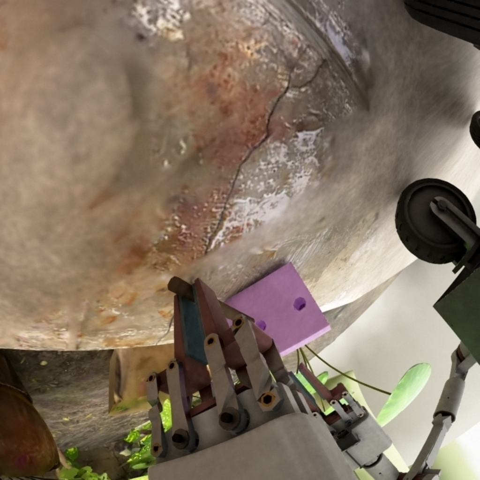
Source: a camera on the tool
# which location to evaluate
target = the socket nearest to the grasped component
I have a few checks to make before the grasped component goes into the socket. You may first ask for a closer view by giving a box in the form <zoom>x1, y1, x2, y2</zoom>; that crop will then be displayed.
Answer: <zoom>200, 300, 300, 400</zoom>
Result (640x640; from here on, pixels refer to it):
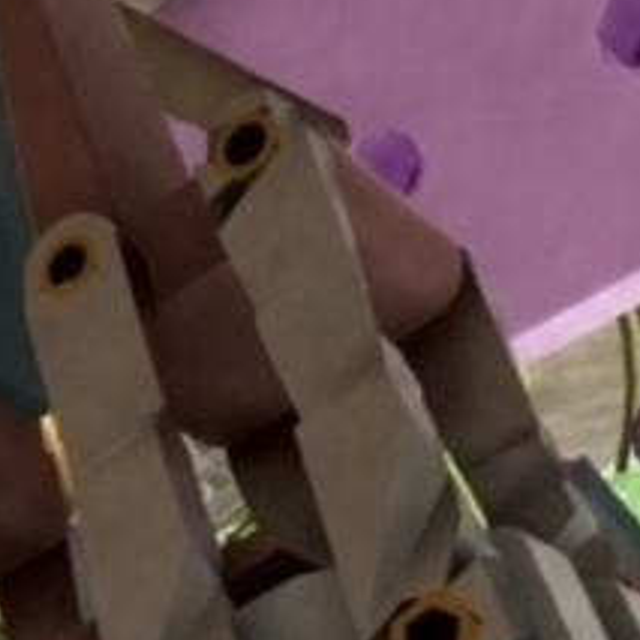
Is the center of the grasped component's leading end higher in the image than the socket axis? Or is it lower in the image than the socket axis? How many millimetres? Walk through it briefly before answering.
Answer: Leading end at x=321, y=145, socket at x=380, y=170
Gap along the axis ≈ 32.4 mm
Pushed straight in, it lands at x=380, y=172
Its miss has a component of 1.6 px toward the bottom of the picture
Scale that way ≈ 5.06 px/mm
Offset = 1.6 / 5.06 = 0.3 mm
Answer: 0.3 mm lower
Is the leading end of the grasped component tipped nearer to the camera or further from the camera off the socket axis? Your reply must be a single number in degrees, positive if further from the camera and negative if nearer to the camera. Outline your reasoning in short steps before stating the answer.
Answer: If it were straight, the grasped component would be seen about 23° from end-on
It's seen about 27° from end-on
Its back end leans 27 - 23 = 4° further from the camera, so its leading end points nearer to the camera
Answer: -4
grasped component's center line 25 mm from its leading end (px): x=259, y=115
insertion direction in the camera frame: [0.39, 0.46, 0.80]
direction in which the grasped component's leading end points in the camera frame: [0.44, 0.47, 0.76]
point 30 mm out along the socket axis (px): x=326, y=145
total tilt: 3°
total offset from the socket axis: 0.3 mm
